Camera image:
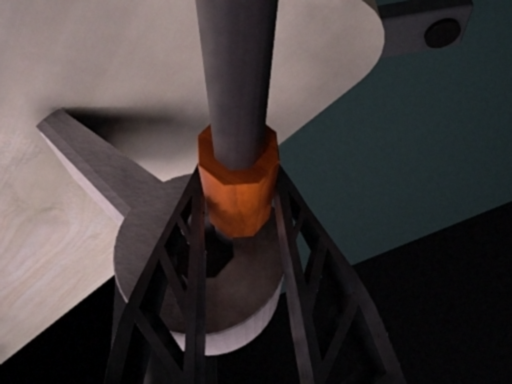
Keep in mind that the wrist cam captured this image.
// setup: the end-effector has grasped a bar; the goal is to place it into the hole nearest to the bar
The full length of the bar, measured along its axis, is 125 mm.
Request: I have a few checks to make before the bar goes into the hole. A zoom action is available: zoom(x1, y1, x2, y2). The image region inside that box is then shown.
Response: zoom(120, 60, 380, 320)
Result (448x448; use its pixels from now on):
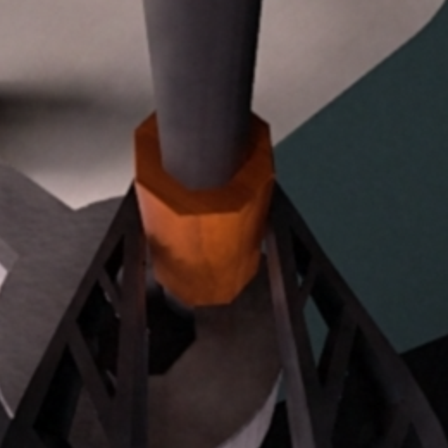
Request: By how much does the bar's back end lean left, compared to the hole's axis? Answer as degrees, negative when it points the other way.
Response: 0
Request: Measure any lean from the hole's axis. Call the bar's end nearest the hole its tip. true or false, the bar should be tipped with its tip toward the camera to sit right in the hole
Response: true
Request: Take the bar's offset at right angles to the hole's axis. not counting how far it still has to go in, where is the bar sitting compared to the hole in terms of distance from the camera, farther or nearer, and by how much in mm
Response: farther, 6.3 mm
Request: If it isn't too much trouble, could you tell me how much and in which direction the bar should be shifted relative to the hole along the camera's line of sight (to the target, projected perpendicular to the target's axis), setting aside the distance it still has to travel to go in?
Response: 6.3 mm toward the camera
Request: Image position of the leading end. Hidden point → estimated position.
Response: (204, 256)
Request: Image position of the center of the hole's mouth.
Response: (138, 321)
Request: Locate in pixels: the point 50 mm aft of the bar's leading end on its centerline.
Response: (203, 104)
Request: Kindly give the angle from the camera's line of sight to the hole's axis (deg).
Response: 21 degrees
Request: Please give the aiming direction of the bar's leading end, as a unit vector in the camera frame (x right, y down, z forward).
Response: [-0.03, 0.37, 0.93]
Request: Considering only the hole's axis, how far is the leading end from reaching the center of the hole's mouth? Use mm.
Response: 8.2 mm
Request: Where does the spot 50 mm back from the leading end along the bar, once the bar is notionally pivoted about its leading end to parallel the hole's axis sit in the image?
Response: (193, 66)
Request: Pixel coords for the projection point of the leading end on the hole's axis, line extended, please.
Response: (133, 304)
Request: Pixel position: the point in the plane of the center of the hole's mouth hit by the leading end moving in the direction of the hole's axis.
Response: (206, 276)
